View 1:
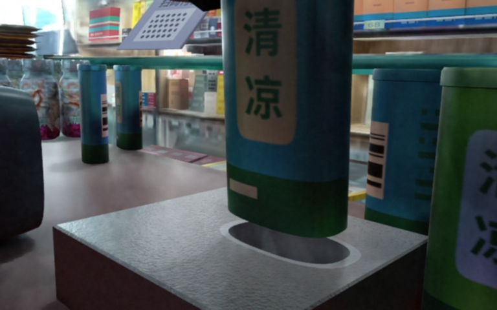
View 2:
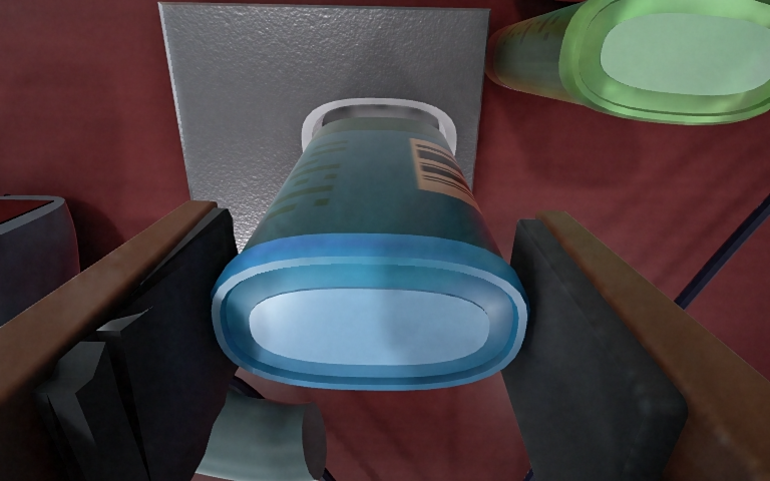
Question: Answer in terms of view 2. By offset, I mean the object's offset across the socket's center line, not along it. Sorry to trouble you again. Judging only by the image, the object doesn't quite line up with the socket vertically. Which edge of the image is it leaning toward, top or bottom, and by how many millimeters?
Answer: Bottom, 1.8 mm
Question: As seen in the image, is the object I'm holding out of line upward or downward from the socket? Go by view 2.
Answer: downward
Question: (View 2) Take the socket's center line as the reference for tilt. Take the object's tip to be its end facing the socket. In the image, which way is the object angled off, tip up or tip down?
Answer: Tip up
